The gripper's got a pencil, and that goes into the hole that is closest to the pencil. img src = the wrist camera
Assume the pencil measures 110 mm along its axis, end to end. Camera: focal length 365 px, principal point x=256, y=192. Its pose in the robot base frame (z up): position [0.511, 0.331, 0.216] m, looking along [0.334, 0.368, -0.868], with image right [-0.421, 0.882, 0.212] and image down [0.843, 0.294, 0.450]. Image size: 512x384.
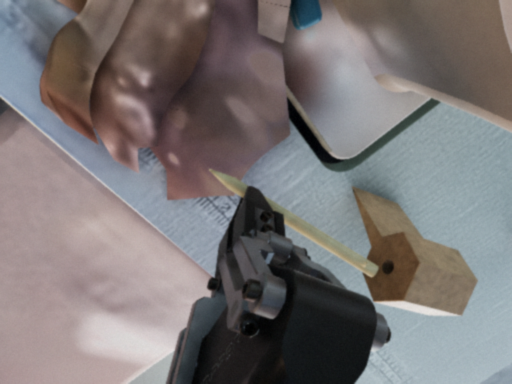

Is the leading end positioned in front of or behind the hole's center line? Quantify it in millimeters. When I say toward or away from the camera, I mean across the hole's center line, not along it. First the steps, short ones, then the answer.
Leading end at x=374, y=271, hole at x=387, y=266
Gap along the axis ≈ 8.1 mm
Pushed straight in, it lands at x=385, y=274
Its miss has a component of 0.8 px away from the viewer
Scale that way ≈ 1.3 px/mm
Offset = 0.8 / 1.3 = 0.6 mm
=> 0.6 mm behind
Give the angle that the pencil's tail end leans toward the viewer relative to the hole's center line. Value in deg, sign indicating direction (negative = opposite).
-21
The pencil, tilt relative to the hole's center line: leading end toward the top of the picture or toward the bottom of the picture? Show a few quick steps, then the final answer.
Leading end at x=374, y=271
50 mm back along its center line: x=299, y=224
If it were straight, that would be at x=300, y=250
The difference has a component of 25.2 px toward the top of the picture
At about 1.86 px/mm, that's 25.2 / 1.86 = 13.5 mm
Its tail end leans asin(13.5 / 50) = 16° that way, so its leading end points toward the bottom of the picture
=> down
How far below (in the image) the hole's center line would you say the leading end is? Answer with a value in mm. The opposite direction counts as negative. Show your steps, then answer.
Leading end at x=374, y=271, hole at x=387, y=266
Gap along the axis ≈ 8.1 mm
Pushed straight in, it lands at x=385, y=274
Its miss has a component of 8.1 px toward the bottom of the picture
Scale that way ≈ 1.76 px/mm
Offset = 8.1 / 1.76 = 4.6 mm
=> 4.6
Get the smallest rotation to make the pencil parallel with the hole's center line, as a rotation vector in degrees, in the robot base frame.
[-26, 0, 5]
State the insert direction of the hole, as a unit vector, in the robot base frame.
[0.00, 1.00, 0.00]
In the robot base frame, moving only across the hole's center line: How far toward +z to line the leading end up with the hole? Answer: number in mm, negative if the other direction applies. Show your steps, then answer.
Move toward the bottom of the picture ≈ -4.6 mm, along [0.88, 0.00, 0.47]
Move away from the viewer ≈ -0.6 mm, along [0.47, 0.00, -0.88]
z: -4.6 × 0.47 + -0.6 × -0.88 = -1.6 mm
=> -1.6
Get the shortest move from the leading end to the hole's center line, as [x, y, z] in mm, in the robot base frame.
[-4.4, 0.0, -1.6]
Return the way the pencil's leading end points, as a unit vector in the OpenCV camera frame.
[0.85, 0.53, -0.02]
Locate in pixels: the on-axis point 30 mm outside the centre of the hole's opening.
x=346, y=254
